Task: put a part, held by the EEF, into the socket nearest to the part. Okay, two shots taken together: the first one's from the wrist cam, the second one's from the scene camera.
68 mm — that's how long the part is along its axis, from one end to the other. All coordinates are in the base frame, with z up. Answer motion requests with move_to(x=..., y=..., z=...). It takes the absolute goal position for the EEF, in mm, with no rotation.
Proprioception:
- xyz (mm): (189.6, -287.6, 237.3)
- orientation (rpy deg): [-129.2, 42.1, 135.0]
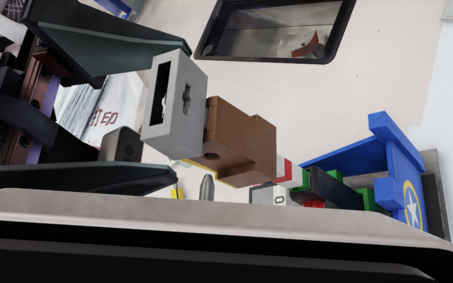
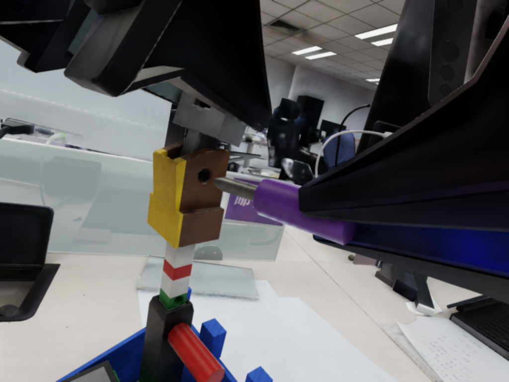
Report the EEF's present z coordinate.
237.3
